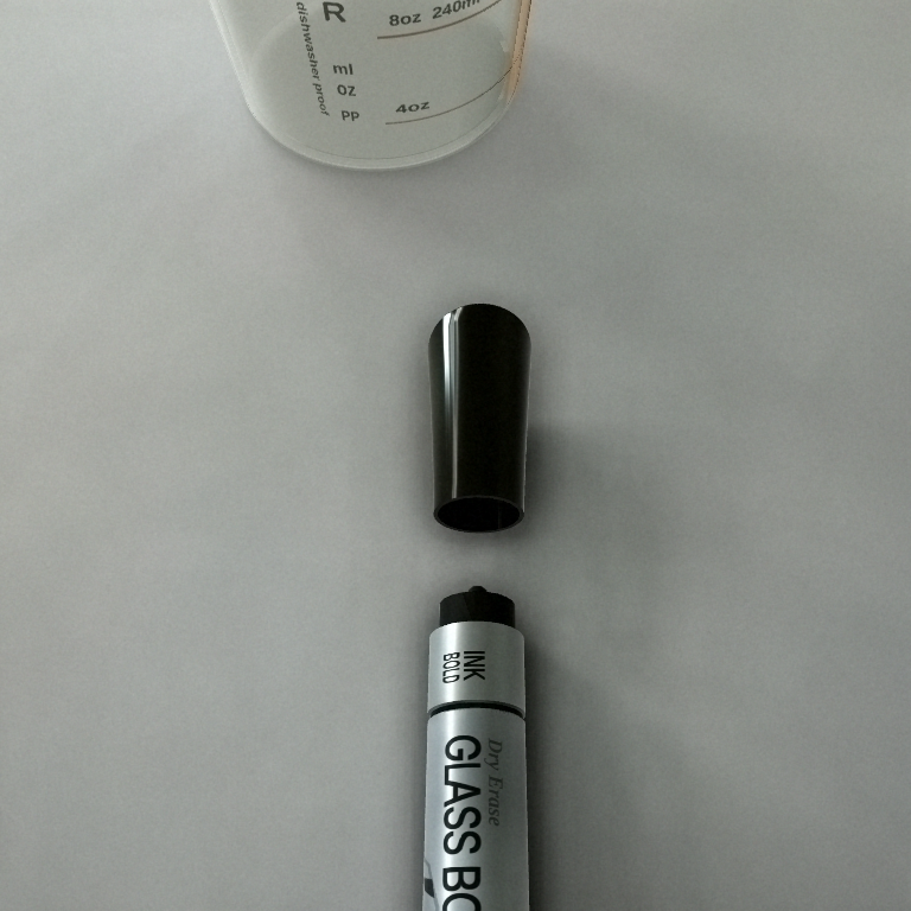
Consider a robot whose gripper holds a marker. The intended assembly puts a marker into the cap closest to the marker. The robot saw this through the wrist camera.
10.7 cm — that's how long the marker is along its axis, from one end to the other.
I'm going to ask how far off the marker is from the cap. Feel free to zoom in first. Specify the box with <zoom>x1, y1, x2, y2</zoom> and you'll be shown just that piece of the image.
<zoom>320, 480, 730, 890</zoom>
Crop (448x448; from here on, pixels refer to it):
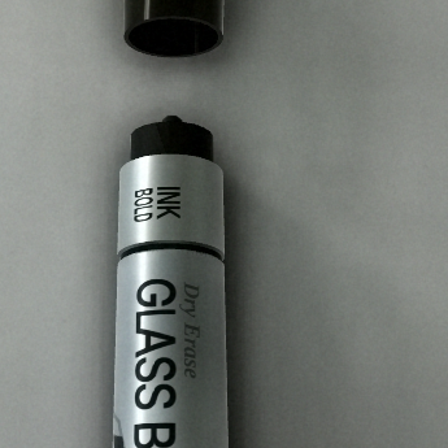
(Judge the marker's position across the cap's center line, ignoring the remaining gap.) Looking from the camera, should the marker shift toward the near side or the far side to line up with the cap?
Near side
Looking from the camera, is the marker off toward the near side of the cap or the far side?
Far side
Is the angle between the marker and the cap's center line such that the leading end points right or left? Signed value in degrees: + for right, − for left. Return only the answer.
0
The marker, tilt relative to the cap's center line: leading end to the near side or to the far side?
far side
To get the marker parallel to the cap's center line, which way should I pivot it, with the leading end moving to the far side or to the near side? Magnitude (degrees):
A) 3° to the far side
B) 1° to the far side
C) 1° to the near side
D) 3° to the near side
D
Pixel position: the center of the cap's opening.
[173, 37]
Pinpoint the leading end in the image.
[171, 115]
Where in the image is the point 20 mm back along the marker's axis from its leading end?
[171, 237]
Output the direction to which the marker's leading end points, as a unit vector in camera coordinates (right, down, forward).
[0.01, -0.86, 0.52]
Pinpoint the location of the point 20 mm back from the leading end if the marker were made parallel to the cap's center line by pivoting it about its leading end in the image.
[171, 239]
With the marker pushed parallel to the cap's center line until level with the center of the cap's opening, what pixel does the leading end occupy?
[172, 49]
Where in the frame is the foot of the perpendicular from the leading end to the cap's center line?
[173, 105]
